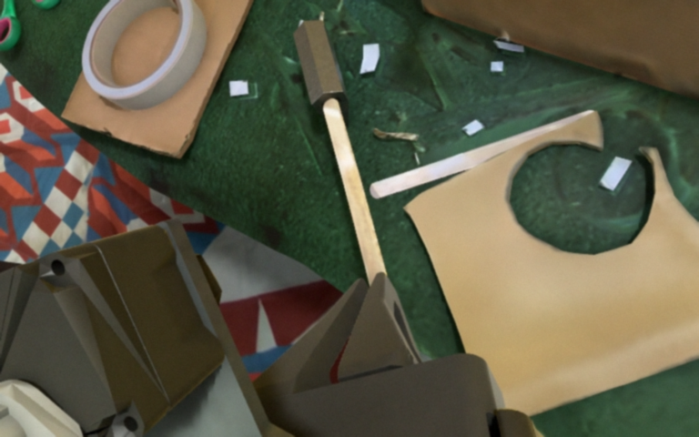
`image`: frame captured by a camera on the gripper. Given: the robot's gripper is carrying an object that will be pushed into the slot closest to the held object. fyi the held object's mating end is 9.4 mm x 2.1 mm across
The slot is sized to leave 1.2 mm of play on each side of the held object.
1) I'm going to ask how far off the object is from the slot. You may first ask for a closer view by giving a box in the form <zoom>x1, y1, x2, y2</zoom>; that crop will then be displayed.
<zoom>290, 50, 390, 150</zoom>
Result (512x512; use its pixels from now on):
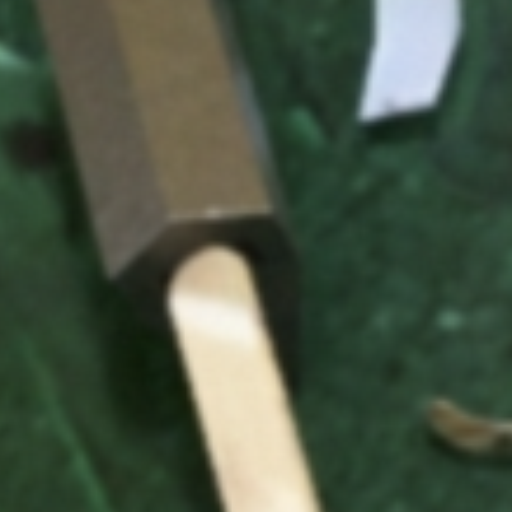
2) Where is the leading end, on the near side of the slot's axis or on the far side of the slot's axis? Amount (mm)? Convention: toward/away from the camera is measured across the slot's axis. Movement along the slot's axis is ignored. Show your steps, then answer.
Leading end at (200, 259), slot at (207, 271)
Gap along the axis ≈ 2.2 mm
Pushed straight in, it lands at (195, 241)
Its miss has a component of 31.3 px to the near side
Scale that way ≈ 5.52 px/mm
Offset = 31.3 / 5.52 = 5.7 mm
Answer: Near side, 5.7 mm
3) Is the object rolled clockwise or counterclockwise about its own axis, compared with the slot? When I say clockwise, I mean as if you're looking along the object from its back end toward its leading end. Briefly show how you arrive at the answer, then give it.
Across its leading end, its midline runs from (173, 278) to (227, 240)
Matched to the slot, that would run from (167, 273) to (233, 245)
So it's rolled about 19° counterclockwise
Answer: Counterclockwise
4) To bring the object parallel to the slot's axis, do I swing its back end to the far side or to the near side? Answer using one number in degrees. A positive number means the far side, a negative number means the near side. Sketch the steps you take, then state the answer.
If it were straight, the object would be seen about 56° from end-on
It's seen about 55° from end-on
Its back end leans 56 - 55 = 1° to the near side, so its leading end points to the far side
Answer: 1
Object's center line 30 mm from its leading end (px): (267, 506)
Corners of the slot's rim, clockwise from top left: (149, 282), (250, 239), (264, 260), (165, 301)
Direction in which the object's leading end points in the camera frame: [-0.24, -0.91, 0.33]
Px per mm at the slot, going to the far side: 5.4
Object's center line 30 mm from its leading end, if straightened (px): (269, 507)
